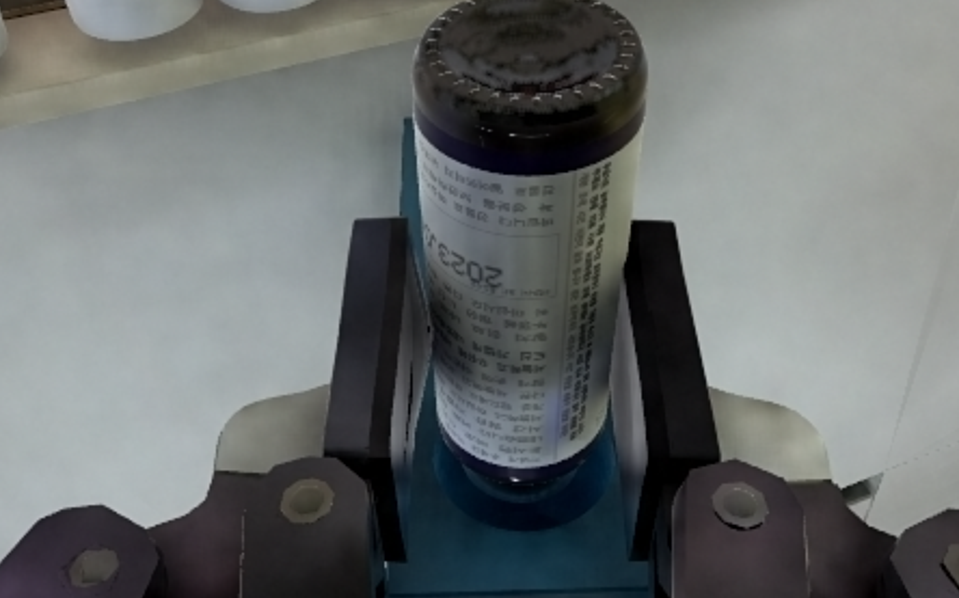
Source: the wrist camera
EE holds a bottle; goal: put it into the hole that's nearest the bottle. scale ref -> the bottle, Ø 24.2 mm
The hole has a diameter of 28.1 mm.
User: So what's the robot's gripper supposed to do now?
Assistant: Shift the bottle 1.9 mm away from the viewer. Then guide it straight in.
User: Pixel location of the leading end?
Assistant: [520, 451]
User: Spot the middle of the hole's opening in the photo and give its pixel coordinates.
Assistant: [523, 453]
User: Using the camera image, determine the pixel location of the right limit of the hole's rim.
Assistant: [614, 455]
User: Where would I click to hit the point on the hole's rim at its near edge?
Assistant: [522, 531]
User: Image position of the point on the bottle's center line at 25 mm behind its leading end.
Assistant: [522, 343]
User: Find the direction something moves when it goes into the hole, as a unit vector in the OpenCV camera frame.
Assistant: [0.05, 0.66, 0.75]
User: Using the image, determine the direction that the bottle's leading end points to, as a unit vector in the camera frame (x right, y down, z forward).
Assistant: [0.04, 0.65, 0.76]
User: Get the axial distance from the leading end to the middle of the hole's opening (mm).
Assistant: 3.0
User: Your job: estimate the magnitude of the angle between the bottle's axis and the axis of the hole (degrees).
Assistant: 1
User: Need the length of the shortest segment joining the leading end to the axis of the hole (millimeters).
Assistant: 2.0
